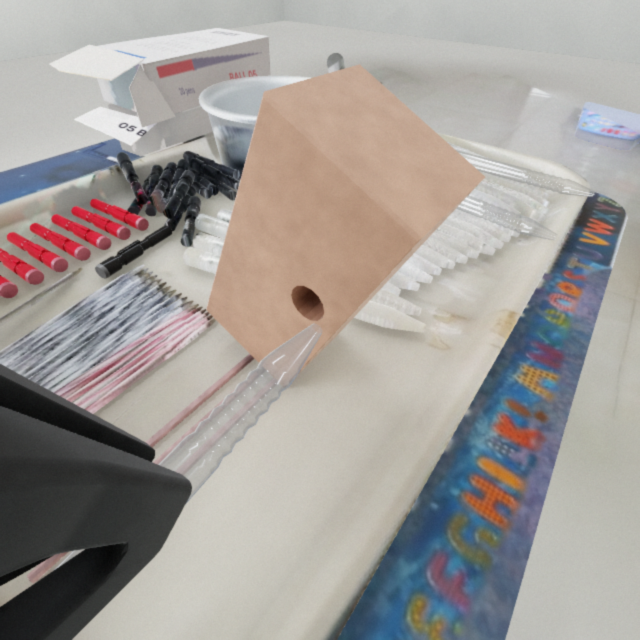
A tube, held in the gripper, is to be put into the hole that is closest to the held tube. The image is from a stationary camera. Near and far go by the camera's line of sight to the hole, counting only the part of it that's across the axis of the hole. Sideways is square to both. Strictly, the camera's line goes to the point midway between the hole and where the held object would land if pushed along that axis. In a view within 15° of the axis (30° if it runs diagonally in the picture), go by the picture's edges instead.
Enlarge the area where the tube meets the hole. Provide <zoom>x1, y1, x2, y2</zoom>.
<zoom>230, 250, 380, 400</zoom>
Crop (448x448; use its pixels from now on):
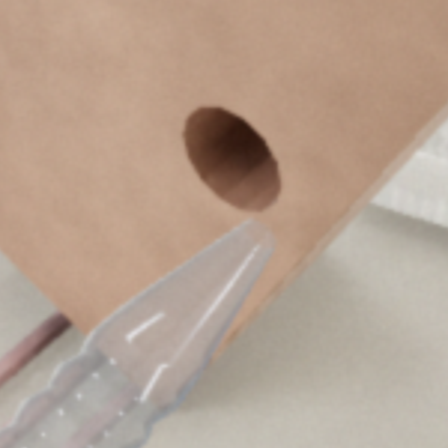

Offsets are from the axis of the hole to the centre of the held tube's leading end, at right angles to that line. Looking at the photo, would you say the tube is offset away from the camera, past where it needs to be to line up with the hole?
No

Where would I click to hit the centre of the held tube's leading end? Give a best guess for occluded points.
(260, 234)

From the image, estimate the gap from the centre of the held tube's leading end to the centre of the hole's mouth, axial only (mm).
5

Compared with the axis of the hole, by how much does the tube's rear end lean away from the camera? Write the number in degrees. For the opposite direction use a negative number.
4

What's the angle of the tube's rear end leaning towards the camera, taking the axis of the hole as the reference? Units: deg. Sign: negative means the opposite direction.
-4

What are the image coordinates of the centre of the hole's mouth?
(231, 160)

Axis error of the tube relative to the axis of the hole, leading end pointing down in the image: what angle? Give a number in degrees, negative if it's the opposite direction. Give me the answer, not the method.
-4

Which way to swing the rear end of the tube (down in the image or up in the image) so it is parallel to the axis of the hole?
up

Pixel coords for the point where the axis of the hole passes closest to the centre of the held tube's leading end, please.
(199, 187)

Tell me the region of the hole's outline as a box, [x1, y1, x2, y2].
[183, 106, 281, 211]

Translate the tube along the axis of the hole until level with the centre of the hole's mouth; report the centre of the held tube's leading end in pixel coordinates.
(291, 205)

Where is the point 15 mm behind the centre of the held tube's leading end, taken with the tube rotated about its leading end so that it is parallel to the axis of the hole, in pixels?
(152, 334)

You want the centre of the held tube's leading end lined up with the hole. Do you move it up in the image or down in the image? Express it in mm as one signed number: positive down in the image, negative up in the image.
-7

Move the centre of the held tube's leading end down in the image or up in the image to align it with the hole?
up
